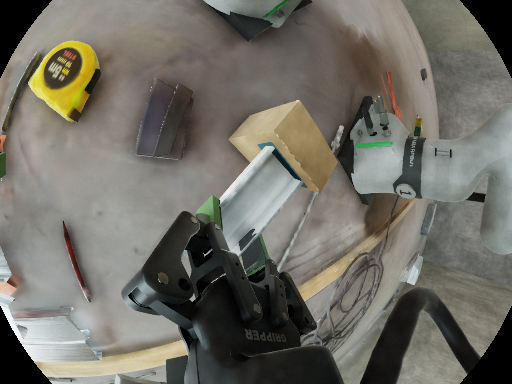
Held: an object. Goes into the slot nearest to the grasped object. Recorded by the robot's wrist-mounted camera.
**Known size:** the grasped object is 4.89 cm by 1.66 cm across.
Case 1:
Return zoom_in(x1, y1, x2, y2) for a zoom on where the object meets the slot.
zoom_in(170, 100, 390, 320)
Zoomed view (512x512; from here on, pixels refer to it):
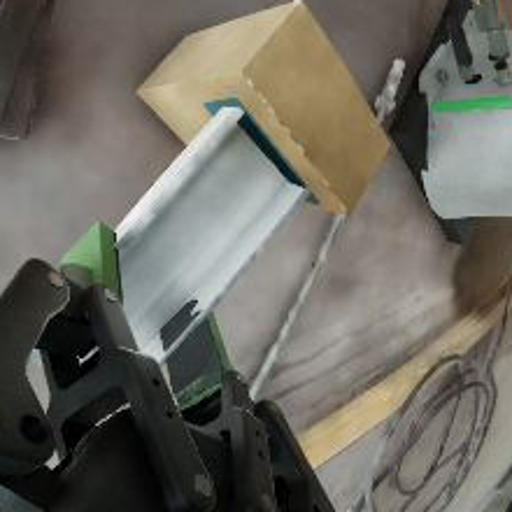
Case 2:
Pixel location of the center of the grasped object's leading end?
(267, 149)
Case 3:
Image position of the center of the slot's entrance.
(263, 154)
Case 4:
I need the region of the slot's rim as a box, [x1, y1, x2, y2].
[212, 110, 310, 195]
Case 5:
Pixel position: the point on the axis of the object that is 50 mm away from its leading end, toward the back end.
(184, 246)
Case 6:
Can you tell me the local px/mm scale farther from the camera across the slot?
0.9
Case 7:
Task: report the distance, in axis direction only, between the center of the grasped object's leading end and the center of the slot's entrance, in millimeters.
4 mm
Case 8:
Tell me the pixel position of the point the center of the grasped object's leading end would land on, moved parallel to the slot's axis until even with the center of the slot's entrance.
(273, 141)
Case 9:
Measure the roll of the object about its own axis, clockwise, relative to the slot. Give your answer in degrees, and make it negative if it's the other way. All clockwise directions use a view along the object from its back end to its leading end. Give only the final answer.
-3
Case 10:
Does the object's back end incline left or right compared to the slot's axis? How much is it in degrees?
Left, 5°
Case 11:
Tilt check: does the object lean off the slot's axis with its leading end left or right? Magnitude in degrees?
Right, 5°
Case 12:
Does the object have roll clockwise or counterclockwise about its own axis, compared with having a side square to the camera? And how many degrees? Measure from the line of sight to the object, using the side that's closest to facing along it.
Clockwise, 28°
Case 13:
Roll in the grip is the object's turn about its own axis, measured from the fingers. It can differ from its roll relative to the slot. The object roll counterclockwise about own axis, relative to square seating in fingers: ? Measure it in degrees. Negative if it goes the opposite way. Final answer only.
3
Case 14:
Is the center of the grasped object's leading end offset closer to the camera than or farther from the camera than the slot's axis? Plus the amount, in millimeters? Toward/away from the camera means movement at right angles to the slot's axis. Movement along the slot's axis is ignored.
Unclear from this view: probably between 22 mm closer and 11 mm closer. I'd look again from closer, or from another side.
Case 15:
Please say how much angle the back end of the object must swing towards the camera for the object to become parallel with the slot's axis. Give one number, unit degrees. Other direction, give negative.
9
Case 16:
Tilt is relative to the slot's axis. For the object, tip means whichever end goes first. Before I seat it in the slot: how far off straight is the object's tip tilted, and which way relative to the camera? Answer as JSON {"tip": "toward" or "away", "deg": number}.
{"tip": "toward", "deg": 9}
